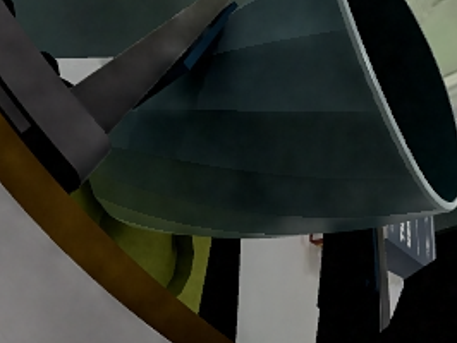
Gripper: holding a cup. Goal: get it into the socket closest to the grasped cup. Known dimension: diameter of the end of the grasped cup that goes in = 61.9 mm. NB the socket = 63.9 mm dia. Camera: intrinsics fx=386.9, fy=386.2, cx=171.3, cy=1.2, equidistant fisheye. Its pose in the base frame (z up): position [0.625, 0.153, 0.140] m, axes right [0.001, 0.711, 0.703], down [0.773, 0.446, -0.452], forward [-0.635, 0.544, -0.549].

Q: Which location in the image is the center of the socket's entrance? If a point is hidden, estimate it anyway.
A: [149, 249]
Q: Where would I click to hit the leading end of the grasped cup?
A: [141, 167]
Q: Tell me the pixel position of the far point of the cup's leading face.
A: [188, 164]
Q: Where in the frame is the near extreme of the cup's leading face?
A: [85, 168]
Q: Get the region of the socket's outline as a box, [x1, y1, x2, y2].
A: [95, 188, 193, 310]
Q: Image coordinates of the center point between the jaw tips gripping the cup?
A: [286, 111]
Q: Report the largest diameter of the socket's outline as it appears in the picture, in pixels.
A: 123 px
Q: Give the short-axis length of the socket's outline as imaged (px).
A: 98 px
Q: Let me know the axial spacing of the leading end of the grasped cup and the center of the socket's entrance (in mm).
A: 13.9 mm
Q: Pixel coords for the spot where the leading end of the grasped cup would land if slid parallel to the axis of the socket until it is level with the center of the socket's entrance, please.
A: [123, 171]
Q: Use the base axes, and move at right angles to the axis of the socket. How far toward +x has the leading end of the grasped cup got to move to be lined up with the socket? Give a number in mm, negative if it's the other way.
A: 37.9
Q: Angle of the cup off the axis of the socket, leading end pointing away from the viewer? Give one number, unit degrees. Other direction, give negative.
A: 6
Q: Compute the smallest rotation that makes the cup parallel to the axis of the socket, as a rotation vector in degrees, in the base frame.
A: [-6, -1, 0]
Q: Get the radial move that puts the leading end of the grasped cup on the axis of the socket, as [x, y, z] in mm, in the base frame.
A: [37.9, 18.1, 0.0]
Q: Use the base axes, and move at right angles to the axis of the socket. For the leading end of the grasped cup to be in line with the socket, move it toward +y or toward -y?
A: +y
